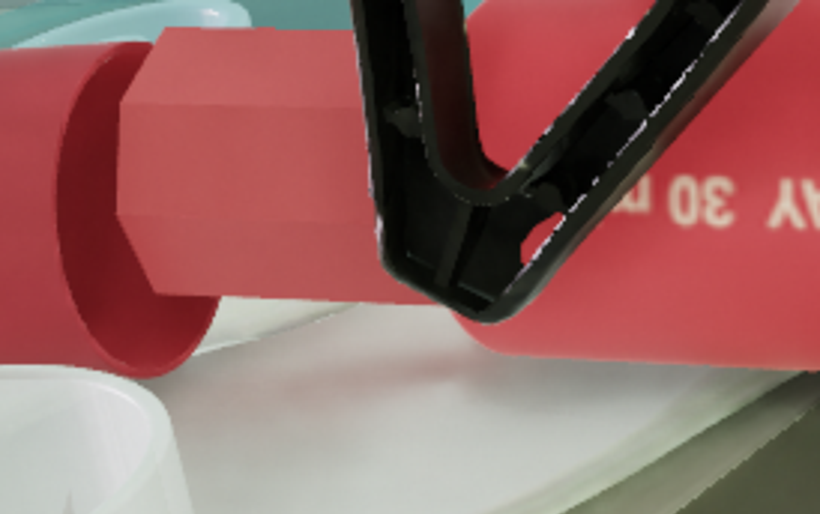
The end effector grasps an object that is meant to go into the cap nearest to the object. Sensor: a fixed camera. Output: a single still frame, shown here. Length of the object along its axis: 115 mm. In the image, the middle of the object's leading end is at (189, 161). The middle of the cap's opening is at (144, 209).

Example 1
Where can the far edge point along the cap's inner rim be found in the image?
(228, 206)
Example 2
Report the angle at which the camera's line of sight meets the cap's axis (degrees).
58°
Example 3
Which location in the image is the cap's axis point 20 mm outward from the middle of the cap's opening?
(316, 203)
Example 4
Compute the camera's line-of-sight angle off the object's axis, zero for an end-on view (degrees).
58°
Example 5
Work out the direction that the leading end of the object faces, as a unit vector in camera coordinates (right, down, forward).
[-0.84, -0.06, 0.54]
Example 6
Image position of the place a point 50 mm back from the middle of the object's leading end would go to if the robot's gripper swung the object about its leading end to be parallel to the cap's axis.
(635, 143)
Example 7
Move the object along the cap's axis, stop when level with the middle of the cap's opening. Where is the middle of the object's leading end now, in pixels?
(152, 162)
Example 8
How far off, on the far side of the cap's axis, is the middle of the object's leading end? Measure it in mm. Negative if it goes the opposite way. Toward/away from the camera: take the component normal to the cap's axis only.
1.8
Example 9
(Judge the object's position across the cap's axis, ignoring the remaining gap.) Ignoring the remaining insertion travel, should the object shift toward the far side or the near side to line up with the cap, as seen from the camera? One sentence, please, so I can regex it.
It should shift toward the near side.
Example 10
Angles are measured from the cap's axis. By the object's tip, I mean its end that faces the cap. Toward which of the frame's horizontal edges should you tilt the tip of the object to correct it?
Toward the bottom edge
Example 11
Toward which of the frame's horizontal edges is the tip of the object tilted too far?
Toward the top edge
